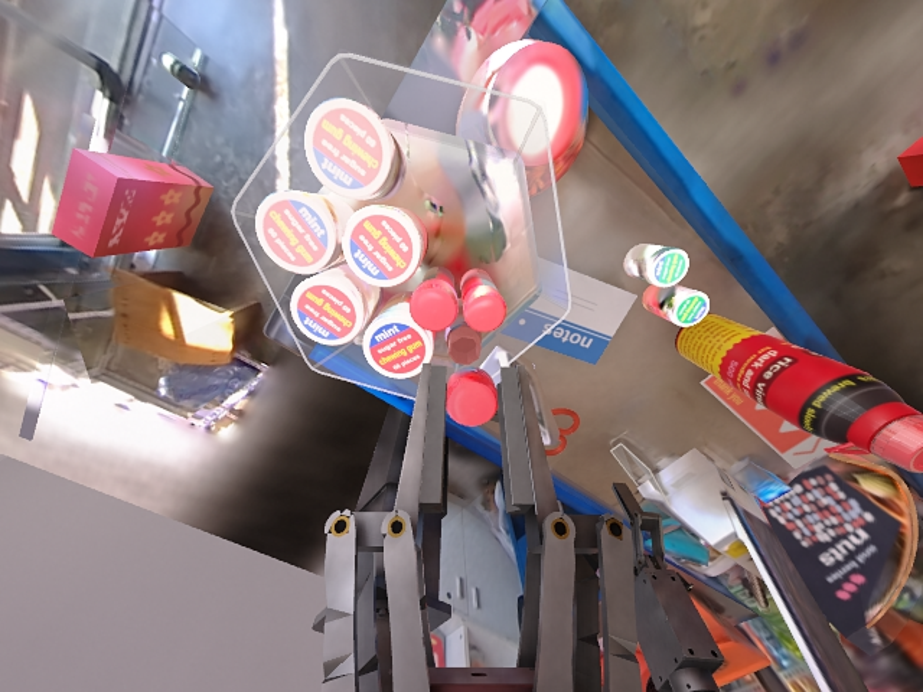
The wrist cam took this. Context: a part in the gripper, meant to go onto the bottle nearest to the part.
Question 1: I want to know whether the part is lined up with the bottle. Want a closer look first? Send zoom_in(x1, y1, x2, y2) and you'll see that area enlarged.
zoom_in(410, 290, 560, 440)
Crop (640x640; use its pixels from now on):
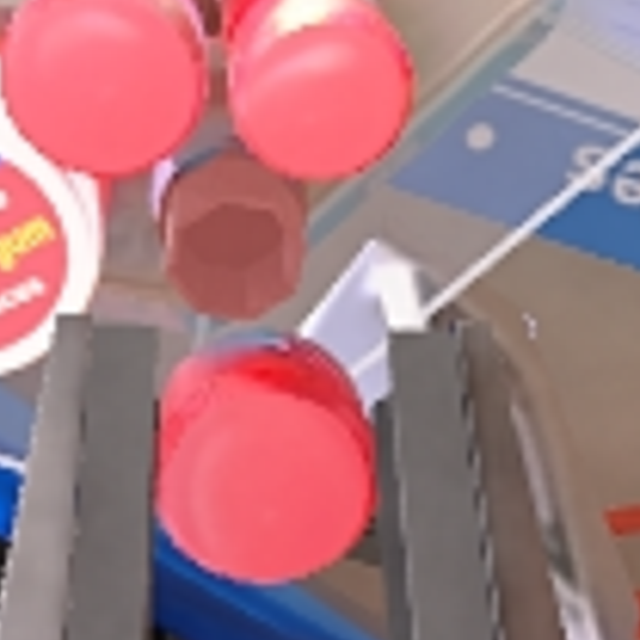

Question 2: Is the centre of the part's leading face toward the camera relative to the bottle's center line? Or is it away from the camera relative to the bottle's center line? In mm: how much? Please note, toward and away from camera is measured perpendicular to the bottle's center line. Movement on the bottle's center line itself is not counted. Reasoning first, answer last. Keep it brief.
Leading end at [260, 427], bottle at [235, 259]
Gap along the axis ≈ 38.8 mm
Pushed straight on, it lands at [247, 299]
Its miss has a component of 40.7 px away from the camera
Scale that way ≈ 5.44 px/mm
Offset = 40.7 / 5.44 = 7.5 mm
Answer: Away, 7.5 mm

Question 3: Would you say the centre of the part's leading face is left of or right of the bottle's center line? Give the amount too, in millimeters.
Right, 1.3 mm

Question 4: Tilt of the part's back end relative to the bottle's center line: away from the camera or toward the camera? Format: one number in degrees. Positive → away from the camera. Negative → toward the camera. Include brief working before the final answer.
Leading end at [260, 427]
20 mm back along its center line: [267, 490]
If it were straight, that would be at [269, 515]
The difference has a component of 24.3 px toward the camera
At about 6.69 px/mm, that's 24.3 / 6.69 = 3.6 mm
Its back end leans asin(3.6 / 20) = 10° that way, so its leading end points away from the camera
Answer: -10
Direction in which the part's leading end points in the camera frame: [-0.01, -0.24, 0.97]
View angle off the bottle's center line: 25°
